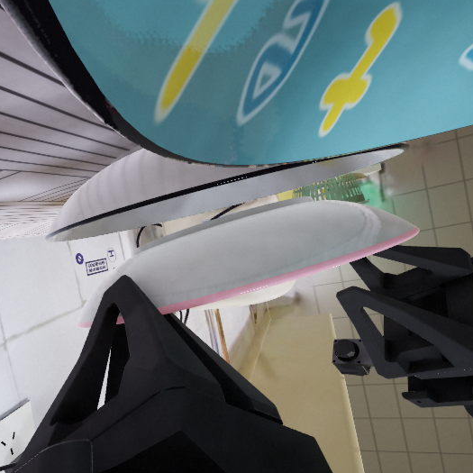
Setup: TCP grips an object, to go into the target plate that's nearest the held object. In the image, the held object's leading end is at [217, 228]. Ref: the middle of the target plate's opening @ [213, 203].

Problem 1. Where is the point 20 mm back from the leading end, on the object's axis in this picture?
[226, 258]
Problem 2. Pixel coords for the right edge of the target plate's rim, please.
[382, 161]
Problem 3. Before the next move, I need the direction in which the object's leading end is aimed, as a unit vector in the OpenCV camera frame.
[-0.28, -0.96, 0.04]
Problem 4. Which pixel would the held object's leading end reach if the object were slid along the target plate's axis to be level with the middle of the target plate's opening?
[212, 204]
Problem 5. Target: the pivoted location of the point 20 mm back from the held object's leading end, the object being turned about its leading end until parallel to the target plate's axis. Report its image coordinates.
[224, 258]
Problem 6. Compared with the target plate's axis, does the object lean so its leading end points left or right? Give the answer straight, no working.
left
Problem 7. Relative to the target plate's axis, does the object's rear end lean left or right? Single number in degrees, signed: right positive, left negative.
+3.9
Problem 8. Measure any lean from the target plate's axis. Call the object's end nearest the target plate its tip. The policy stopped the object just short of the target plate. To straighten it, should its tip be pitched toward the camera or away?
Its tip should be pitched toward the camera.
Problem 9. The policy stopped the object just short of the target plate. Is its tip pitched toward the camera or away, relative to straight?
Its tip is pitched away from the camera.
